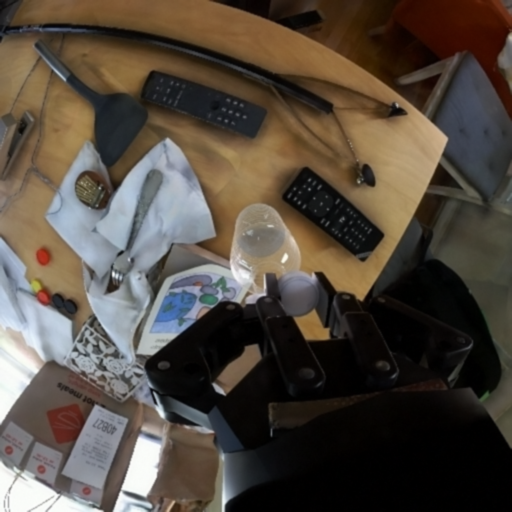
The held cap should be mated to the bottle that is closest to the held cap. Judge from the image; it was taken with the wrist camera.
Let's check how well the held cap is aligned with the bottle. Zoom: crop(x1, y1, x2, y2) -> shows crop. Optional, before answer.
crop(210, 240, 350, 380)
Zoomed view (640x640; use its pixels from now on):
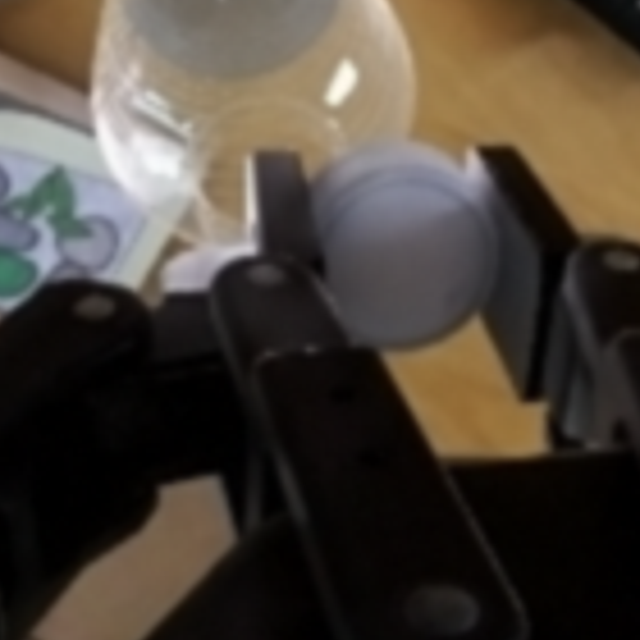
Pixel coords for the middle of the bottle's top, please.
[267, 176]
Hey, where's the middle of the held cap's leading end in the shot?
[387, 235]
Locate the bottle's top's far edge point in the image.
[288, 248]
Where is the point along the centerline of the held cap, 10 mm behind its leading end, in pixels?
[400, 260]
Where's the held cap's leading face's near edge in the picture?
[363, 143]
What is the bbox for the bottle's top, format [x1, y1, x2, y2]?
[183, 97, 351, 250]
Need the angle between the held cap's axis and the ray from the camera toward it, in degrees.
22°
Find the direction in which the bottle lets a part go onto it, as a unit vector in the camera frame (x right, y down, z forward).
[-0.03, -0.33, 0.94]
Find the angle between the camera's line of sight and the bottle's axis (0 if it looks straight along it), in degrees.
25°
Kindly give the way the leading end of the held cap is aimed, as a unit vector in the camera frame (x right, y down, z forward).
[-0.03, -0.20, 0.98]
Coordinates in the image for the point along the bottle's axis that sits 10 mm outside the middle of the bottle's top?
[272, 203]
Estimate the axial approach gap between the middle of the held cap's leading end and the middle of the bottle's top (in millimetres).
28 mm
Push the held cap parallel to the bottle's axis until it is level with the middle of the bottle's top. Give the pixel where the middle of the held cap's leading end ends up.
[358, 157]
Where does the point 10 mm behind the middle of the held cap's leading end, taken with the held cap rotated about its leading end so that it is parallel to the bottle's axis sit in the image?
[399, 269]
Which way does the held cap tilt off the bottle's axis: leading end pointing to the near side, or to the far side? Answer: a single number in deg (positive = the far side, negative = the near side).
+8
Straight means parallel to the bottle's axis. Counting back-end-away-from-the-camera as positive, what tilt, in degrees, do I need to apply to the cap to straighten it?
8 degrees
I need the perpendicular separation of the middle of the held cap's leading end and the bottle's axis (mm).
15 mm
